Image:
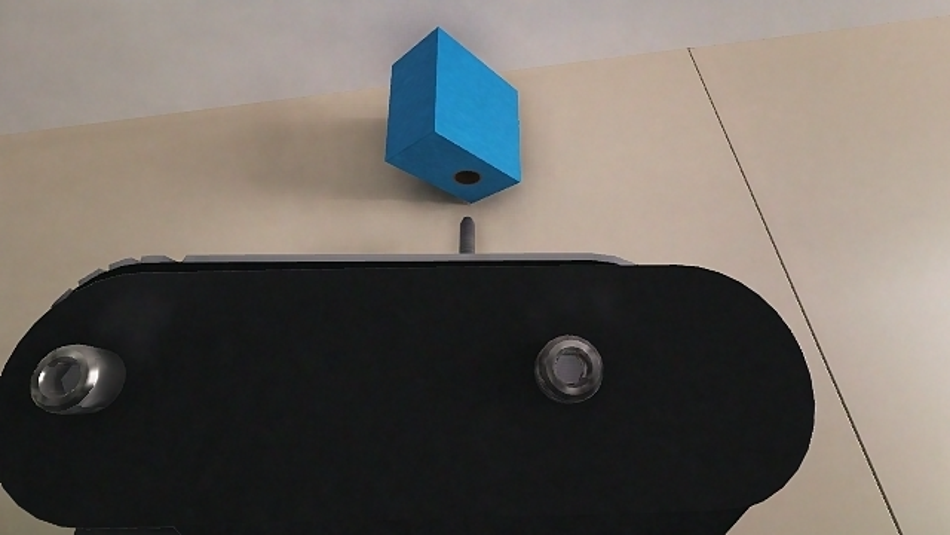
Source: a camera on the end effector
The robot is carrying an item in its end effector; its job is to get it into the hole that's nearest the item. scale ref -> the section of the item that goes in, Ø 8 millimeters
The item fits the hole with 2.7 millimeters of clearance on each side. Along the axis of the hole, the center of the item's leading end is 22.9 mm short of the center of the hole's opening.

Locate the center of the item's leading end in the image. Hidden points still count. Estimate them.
(467, 219)

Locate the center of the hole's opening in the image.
(467, 177)

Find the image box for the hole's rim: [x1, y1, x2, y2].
[454, 171, 479, 184]

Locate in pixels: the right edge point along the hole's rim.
(480, 177)

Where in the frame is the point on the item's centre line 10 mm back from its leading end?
(467, 234)

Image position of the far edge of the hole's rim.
(467, 184)

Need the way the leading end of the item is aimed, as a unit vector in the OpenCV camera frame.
[0.00, -0.84, 0.54]

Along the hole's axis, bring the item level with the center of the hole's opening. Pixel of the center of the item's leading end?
(467, 180)

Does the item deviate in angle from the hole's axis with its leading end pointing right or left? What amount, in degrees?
0 degrees

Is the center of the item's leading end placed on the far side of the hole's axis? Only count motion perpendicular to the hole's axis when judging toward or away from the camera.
Yes

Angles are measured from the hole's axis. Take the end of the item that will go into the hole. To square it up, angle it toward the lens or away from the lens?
Toward the lens

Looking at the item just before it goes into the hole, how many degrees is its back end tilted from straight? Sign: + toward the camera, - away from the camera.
+13°
